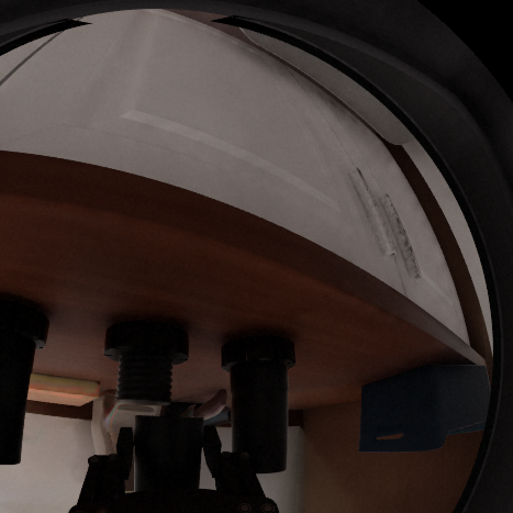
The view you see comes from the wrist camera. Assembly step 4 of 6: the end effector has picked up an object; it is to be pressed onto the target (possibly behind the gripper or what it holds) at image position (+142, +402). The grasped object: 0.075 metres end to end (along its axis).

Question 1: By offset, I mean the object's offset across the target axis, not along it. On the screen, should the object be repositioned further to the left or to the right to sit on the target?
It should be repositioned further to the left.
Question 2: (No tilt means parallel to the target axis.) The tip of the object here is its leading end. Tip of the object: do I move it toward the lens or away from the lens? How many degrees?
Away from the lens, 3°
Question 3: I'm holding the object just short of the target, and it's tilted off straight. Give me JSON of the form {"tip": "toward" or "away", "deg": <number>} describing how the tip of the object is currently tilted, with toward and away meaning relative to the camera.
{"tip": "toward", "deg": 3}
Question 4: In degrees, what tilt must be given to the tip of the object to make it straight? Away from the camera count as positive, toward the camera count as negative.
+3°
